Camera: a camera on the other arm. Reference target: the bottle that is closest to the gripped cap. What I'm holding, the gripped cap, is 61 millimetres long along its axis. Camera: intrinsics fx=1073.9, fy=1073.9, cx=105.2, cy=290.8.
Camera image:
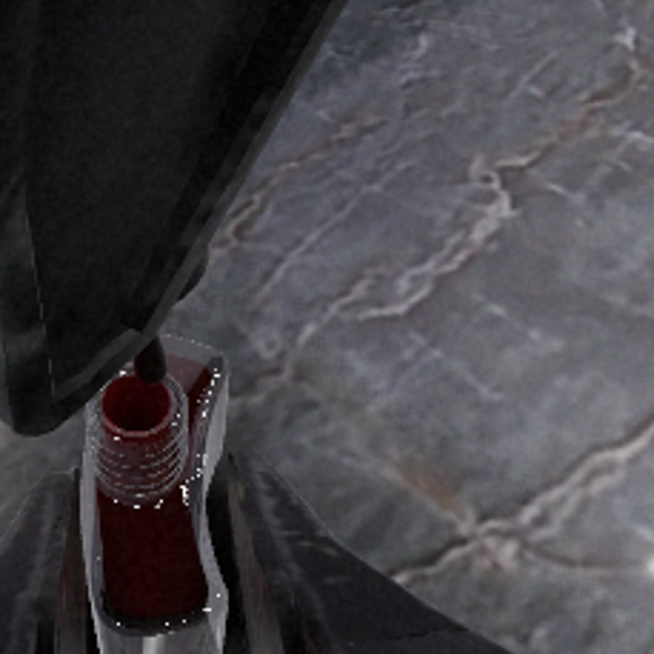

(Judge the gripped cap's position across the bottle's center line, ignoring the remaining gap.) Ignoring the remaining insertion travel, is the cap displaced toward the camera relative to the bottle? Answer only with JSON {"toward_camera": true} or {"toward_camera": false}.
{"toward_camera": false}
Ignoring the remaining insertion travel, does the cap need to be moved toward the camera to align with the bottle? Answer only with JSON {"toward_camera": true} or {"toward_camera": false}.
{"toward_camera": true}
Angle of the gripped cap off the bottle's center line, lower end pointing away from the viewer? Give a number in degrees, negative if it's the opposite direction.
+4
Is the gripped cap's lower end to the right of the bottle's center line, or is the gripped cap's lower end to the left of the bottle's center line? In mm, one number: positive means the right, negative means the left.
+2.1
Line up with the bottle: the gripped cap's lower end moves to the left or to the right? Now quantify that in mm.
2.1 mm left
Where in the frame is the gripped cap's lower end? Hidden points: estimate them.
(152, 373)
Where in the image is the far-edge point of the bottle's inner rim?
(133, 374)
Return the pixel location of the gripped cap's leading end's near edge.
(153, 388)
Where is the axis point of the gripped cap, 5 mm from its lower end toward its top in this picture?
(147, 351)
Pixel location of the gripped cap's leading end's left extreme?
(134, 375)
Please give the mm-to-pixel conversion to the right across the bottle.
8.9
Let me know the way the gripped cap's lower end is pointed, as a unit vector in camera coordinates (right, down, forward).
[0.13, 0.53, 0.84]
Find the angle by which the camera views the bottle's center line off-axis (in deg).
31
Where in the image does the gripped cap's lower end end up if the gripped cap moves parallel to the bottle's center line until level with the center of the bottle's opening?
(152, 382)
